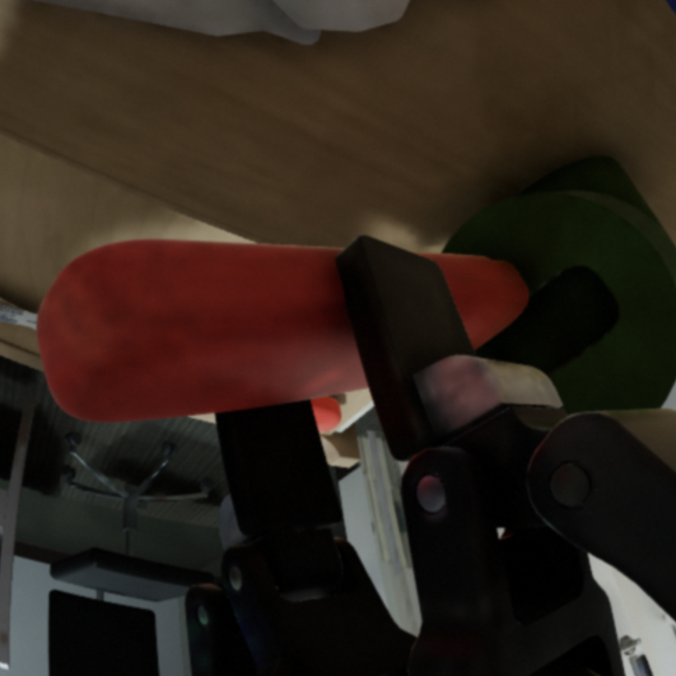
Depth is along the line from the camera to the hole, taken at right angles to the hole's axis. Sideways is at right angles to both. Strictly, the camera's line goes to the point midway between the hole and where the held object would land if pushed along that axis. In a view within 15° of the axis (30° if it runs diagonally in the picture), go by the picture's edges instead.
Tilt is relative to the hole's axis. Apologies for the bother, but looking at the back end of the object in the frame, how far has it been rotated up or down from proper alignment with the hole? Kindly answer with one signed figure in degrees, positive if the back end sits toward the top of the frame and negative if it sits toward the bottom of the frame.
+8°

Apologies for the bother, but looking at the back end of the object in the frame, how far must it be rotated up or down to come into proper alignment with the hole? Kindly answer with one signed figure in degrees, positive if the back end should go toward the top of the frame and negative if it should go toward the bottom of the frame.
-8°

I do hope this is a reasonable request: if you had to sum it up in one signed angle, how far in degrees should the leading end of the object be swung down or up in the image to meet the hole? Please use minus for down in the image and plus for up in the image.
+8°

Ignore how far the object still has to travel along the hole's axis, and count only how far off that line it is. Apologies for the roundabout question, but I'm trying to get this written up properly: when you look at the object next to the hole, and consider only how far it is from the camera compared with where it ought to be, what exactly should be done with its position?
Move it closer to the camera

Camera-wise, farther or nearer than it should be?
Farther

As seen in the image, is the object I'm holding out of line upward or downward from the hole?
upward

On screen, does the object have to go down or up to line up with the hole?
Down
